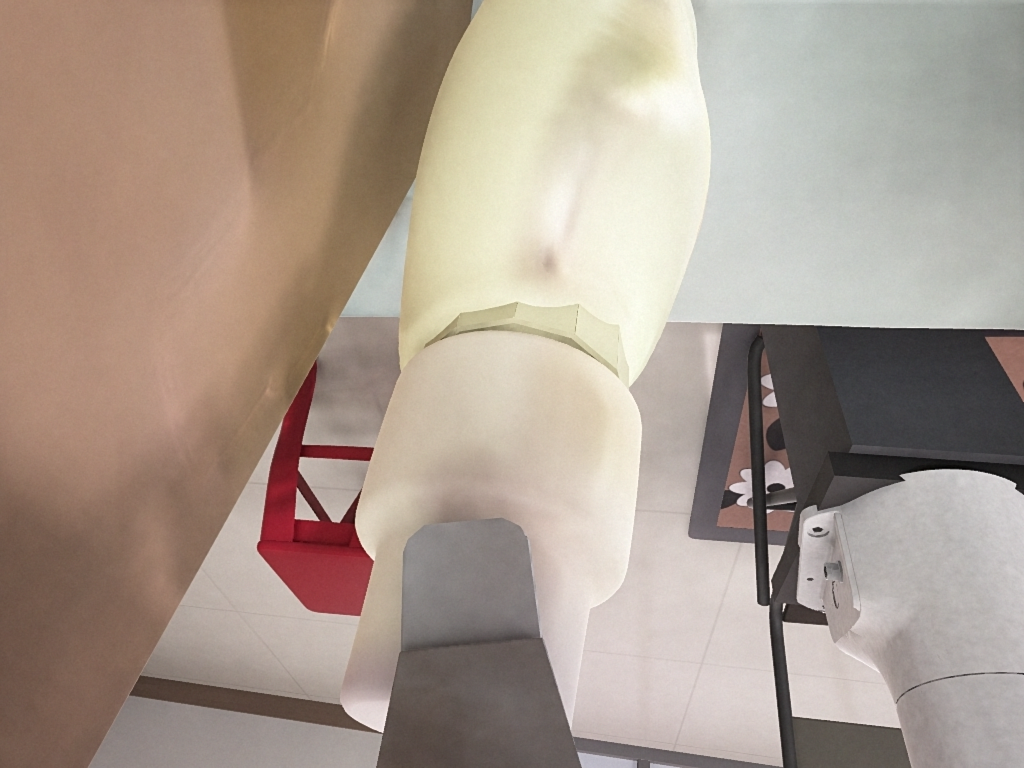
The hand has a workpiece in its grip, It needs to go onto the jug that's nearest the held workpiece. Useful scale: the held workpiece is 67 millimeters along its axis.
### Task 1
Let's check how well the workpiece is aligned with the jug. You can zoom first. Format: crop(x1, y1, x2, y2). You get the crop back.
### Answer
crop(360, 290, 710, 640)
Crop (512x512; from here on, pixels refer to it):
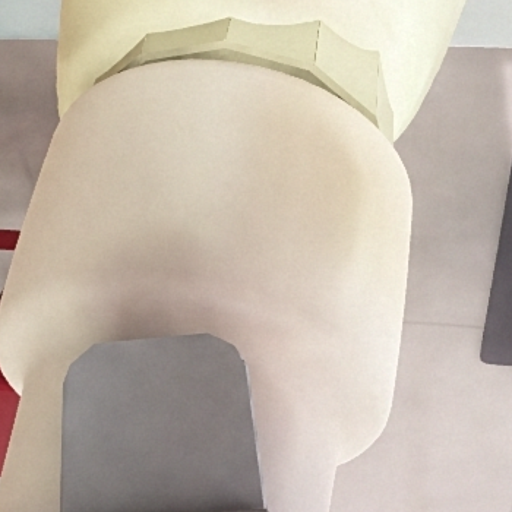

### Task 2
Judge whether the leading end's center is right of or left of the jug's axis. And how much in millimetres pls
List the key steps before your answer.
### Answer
Leading end at (229, 185), jug at (232, 164)
Gap along the axis ≈ 4.4 mm
Pushed straight on, it lands at (233, 165)
Its miss has a component of 0.6 px right
Scale that way ≈ 6.1 px/mm
Offset = 0.6 / 6.1 = 0.1 mm
Answer: right, 0.1 mm

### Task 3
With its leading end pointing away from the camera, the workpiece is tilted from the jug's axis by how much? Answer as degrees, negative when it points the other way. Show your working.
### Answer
If it were straight, the workpiece would be seen about 48° from end-on
It's seen about 53° from end-on
Its rear end leans 53 - 48 = 5° farther from the camera, so its leading end points closer to the camera
Answer: -5

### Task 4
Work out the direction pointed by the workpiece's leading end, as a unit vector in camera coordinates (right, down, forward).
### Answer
[0.17, -0.75, 0.64]
